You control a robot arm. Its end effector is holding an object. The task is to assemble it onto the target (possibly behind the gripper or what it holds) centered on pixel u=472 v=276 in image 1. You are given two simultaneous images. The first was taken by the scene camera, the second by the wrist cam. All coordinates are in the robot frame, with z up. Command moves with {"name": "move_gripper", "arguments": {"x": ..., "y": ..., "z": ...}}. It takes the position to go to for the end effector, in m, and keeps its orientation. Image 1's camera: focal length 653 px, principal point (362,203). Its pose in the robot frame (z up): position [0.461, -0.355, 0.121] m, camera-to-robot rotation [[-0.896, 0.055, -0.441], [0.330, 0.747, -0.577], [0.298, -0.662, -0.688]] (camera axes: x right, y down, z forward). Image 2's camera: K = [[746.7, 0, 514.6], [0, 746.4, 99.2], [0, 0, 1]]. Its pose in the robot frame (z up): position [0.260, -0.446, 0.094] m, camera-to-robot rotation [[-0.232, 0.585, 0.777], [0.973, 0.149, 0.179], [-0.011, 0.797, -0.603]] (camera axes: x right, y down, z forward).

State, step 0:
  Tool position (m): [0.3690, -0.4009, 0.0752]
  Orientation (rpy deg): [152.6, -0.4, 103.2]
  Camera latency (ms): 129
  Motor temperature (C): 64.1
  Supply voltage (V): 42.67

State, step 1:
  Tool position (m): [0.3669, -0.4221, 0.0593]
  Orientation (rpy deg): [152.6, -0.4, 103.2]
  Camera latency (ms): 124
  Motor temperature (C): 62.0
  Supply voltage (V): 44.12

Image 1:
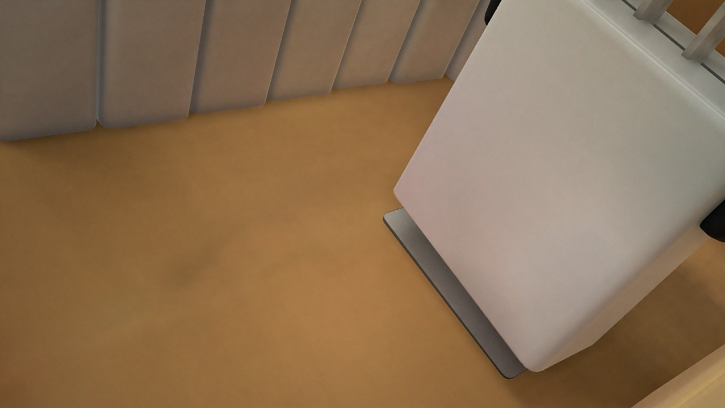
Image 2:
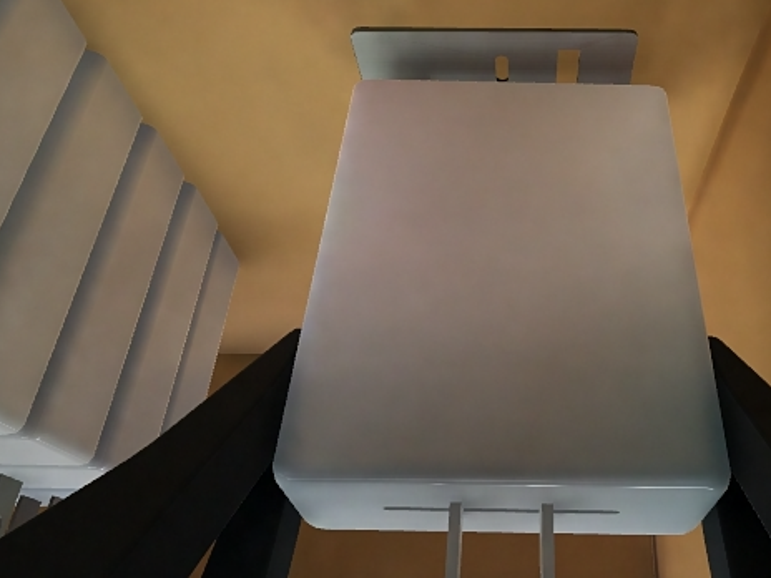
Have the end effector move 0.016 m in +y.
{"name": "move_gripper", "arguments": {"x": 0.3669, "y": -0.4061, "z": 0.0593}}
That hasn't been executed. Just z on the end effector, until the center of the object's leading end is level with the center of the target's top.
{"name": "move_gripper", "arguments": {"x": 0.3669, "y": -0.4221, "z": 0.0483}}
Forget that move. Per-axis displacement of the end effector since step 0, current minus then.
[-0.0021, -0.0212, -0.0159]
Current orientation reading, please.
[152.6, -0.4, 103.2]
